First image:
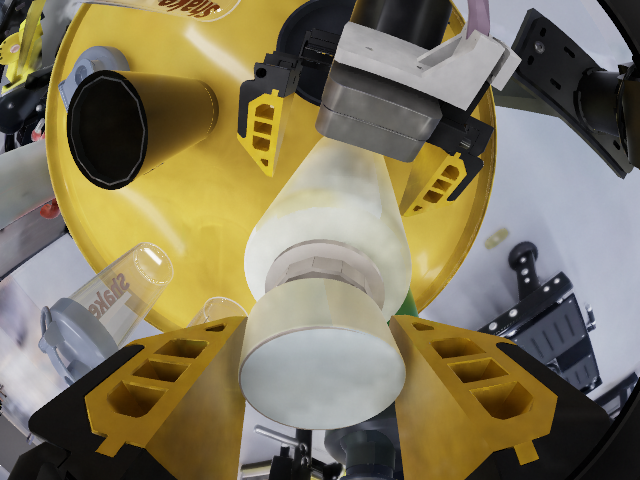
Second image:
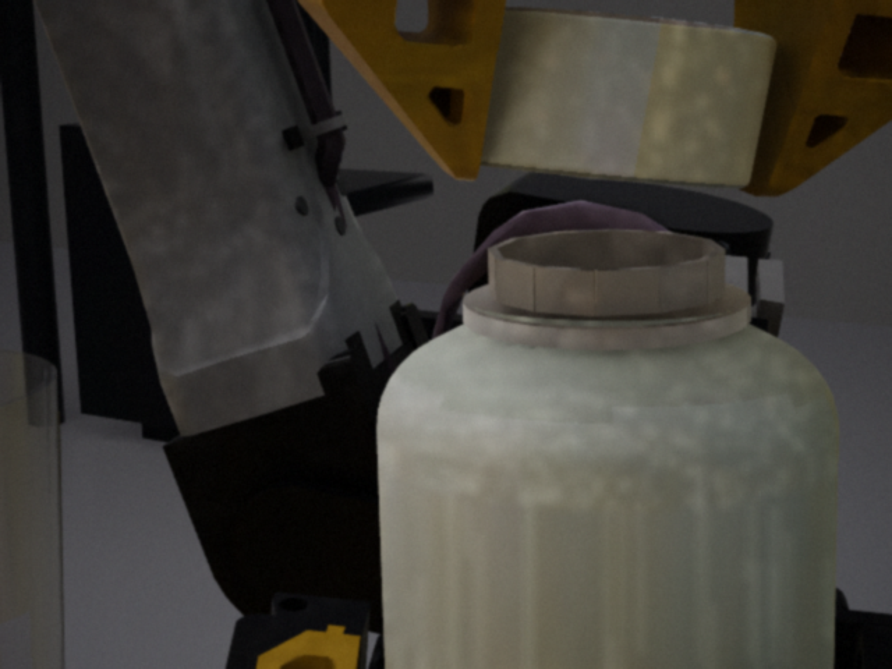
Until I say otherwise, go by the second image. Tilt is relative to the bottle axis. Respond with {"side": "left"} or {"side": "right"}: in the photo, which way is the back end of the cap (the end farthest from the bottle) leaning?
{"side": "right"}

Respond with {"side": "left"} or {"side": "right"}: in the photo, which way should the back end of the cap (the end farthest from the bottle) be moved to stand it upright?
{"side": "left"}

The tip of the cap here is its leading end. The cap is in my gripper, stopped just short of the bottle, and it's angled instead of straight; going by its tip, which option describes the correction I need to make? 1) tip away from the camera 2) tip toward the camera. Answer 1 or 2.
1
